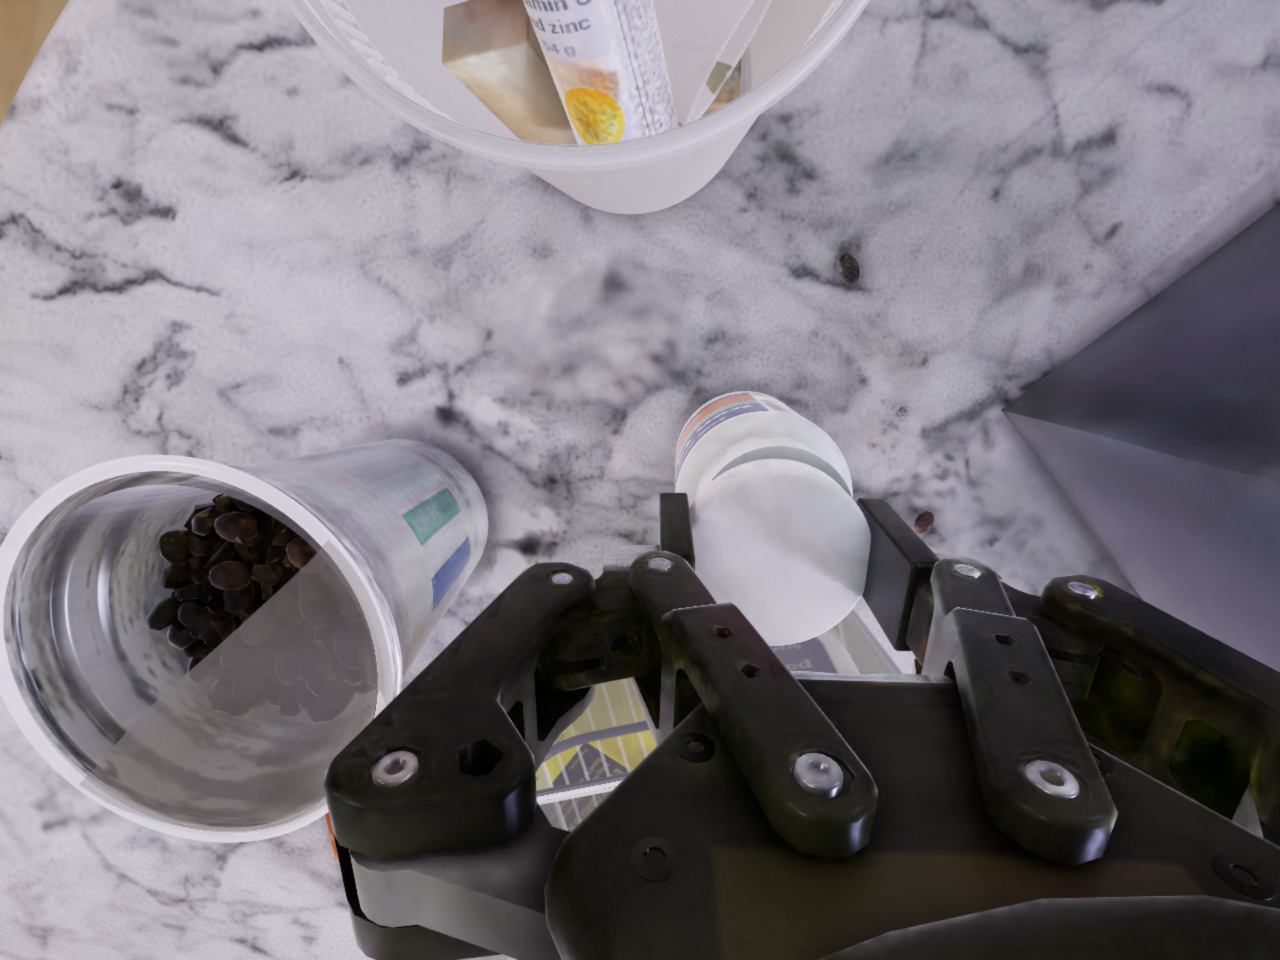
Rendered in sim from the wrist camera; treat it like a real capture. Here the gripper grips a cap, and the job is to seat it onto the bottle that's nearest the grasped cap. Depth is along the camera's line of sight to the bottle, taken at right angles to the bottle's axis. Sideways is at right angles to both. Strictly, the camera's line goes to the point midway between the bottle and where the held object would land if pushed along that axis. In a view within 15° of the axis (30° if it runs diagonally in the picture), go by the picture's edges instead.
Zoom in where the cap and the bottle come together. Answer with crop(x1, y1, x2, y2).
crop(620, 390, 980, 750)
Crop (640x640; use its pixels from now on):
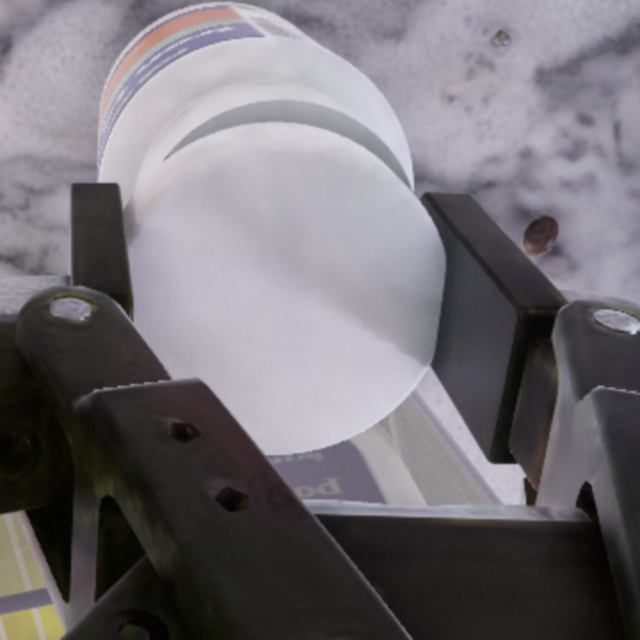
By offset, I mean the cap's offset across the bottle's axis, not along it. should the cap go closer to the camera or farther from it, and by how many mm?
closer to the camera, 4 mm
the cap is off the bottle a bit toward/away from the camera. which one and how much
away, 4 mm
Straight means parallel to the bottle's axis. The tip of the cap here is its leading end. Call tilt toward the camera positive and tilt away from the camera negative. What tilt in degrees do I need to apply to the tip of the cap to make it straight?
-4.1°
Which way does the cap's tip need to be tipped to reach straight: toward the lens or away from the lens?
Away from the lens, by 4.1°.
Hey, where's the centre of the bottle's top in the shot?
(277, 237)
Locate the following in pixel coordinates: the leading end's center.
(265, 276)
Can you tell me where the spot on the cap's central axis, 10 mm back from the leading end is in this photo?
(278, 304)
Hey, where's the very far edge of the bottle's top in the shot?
(332, 356)
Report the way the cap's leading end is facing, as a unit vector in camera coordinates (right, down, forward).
[0.03, -0.29, 0.96]
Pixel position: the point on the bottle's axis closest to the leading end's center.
(279, 241)
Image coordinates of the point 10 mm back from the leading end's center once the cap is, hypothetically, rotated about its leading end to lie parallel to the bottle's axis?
(276, 300)
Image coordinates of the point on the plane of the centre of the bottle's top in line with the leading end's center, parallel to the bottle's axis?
(263, 271)
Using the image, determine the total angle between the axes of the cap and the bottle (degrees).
4.1 degrees
